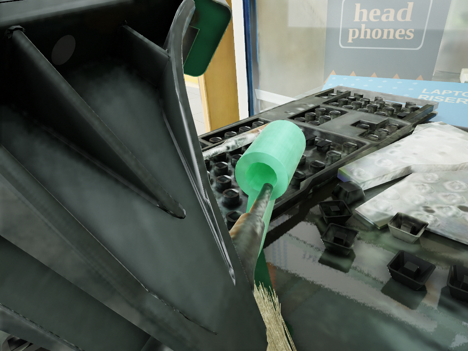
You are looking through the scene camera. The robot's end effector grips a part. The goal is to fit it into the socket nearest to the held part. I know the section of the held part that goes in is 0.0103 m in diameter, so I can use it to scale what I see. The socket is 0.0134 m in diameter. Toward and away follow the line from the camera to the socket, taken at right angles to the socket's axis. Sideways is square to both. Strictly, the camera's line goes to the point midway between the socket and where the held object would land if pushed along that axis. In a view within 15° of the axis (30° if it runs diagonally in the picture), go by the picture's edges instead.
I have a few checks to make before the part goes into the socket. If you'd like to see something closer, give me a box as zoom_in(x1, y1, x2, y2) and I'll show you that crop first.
zoom_in(220, 140, 330, 250)
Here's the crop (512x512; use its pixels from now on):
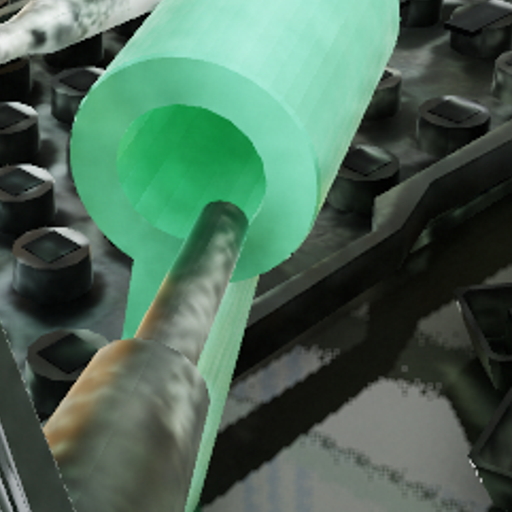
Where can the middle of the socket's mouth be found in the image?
x=190, y=174
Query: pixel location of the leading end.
x=223, y=222
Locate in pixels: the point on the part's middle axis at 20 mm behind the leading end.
x=159, y=365
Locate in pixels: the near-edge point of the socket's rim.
x=223, y=115
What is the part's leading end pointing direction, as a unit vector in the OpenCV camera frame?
[0.32, -0.49, 0.81]
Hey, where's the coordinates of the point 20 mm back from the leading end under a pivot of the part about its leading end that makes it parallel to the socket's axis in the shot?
x=147, y=359
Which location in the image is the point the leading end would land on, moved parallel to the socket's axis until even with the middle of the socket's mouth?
x=232, y=206
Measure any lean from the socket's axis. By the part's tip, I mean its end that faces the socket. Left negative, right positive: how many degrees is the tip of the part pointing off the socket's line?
-3°
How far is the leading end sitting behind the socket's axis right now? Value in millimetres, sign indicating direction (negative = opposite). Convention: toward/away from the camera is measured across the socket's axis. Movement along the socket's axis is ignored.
0.6
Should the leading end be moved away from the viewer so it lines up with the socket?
No
